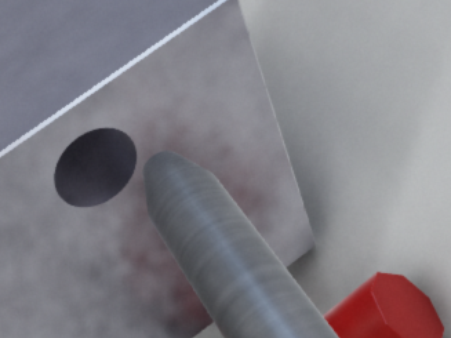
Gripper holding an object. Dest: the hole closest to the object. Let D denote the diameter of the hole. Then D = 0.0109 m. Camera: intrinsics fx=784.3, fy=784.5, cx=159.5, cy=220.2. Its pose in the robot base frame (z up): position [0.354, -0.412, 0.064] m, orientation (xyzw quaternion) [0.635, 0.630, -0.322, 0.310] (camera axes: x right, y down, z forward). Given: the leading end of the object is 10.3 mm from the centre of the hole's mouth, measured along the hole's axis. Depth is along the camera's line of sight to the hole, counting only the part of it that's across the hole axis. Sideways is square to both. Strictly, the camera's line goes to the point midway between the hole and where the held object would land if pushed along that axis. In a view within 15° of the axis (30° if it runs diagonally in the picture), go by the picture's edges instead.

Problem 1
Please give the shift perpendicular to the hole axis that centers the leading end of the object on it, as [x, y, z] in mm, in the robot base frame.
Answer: [5.2, -3.5, 0.5]
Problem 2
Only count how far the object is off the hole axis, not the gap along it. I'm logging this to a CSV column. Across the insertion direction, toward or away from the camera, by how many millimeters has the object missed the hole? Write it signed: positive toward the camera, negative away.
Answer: 3
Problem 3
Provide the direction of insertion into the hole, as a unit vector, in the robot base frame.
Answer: [-0.56, -0.83, 0.00]
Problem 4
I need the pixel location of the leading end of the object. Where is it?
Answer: (161, 167)
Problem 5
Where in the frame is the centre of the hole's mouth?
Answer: (96, 168)
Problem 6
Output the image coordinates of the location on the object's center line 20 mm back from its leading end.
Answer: (248, 293)
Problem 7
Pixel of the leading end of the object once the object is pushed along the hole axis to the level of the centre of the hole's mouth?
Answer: (116, 122)
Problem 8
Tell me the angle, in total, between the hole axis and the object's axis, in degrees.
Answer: 7 deg
